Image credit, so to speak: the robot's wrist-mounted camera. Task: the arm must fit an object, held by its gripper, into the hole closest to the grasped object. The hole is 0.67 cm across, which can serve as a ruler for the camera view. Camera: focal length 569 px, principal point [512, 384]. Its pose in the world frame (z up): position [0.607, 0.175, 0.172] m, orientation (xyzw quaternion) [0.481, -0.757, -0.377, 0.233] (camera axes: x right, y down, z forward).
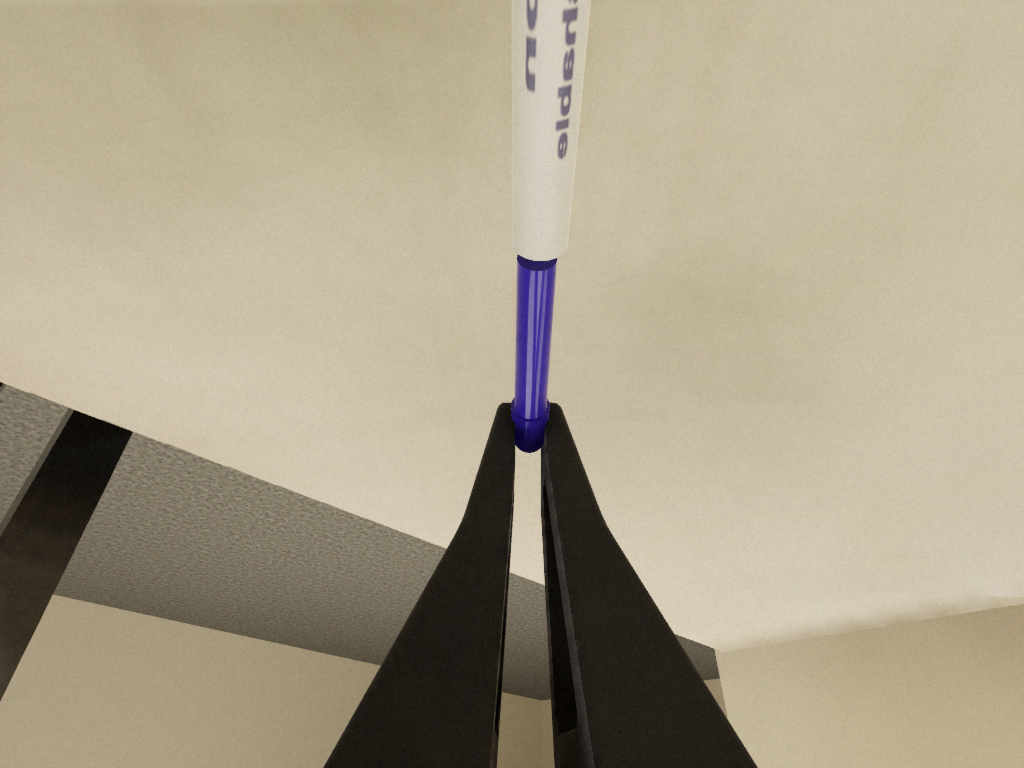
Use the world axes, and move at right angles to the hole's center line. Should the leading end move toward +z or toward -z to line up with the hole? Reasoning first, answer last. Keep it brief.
Move to the right ≈ 0.3 mm, along [-0.43, -0.90, 0.05]
Move away from the viewer ≈ 0.7 mm, along [-0.03, -0.04, -1.00]
z: 0.3 × 0.05 + 0.7 × -1.0 = -0.7 mm
Final answer: -z
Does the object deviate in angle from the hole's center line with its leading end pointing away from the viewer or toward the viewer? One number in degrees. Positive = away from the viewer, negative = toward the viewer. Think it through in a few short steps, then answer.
Leading end at [537, 258]
30 mm back along its center line: [531, 385]
If it were straight, that would be at [531, 382]
The difference has a component of 3.3 px toward the viewer
At about 4.15 px/mm, that's 3.3 / 4.15 = 0.8 mm
Its back end leans asin(0.8 / 30) = 2° that way, so its leading end points away from the viewer
Final answer: 2
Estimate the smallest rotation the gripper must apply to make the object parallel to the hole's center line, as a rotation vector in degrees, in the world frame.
[-1, -1, 0]
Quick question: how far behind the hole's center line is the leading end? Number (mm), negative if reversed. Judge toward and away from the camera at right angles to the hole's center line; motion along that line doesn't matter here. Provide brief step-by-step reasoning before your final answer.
Leading end at [537, 258], hole at [539, 242]
Gap along the axis ≈ 2.3 mm
Pushed straight in, it lands at [537, 245]
Its miss has a component of 2.9 px toward the viewer
Scale that way ≈ 4.37 px/mm
Offset = 2.9 / 4.37 = 0.7 mm
Final answer: -0.7
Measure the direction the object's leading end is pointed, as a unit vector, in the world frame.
[0.90, -0.43, -0.03]
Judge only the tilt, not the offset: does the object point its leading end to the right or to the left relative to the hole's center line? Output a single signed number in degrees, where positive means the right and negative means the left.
0
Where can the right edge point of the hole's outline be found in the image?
[563, 243]
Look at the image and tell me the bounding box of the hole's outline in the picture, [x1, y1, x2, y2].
[516, 228, 563, 257]
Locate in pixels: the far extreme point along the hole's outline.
[540, 228]
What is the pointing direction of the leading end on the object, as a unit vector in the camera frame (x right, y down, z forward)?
[0.00, -0.63, -0.77]
